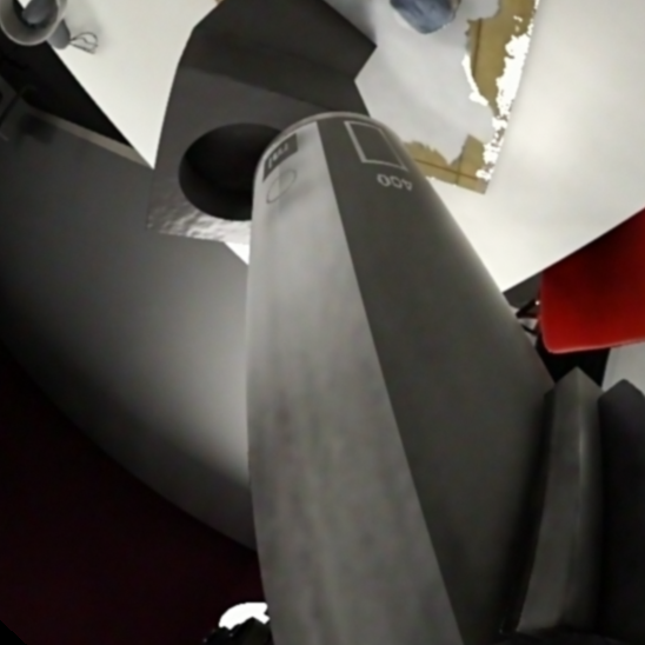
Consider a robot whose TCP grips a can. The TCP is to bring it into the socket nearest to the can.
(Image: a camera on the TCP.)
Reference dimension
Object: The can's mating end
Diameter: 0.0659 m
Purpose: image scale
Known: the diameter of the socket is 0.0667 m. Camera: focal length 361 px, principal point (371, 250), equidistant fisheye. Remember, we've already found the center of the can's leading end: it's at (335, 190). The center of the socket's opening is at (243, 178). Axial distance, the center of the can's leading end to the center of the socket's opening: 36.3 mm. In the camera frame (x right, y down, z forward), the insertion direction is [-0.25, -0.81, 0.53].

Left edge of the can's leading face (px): (254, 199)
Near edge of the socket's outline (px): (232, 124)
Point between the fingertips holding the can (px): (460, 476)
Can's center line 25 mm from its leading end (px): (345, 226)
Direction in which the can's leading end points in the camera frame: [-0.21, -0.64, 0.74]
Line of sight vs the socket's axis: 43°
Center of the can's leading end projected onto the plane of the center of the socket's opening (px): (321, 136)
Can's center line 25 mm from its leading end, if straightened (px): (348, 239)

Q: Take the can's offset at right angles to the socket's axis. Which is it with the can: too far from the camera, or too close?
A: Too close to the camera, 20 mm.

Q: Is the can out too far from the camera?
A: No

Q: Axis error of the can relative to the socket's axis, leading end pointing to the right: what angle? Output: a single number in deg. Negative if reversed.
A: +3

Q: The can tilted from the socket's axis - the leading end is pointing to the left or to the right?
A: Right

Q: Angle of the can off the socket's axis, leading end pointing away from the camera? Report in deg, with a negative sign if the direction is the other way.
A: +15

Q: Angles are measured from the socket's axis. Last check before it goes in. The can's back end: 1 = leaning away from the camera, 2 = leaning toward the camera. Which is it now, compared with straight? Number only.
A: 2
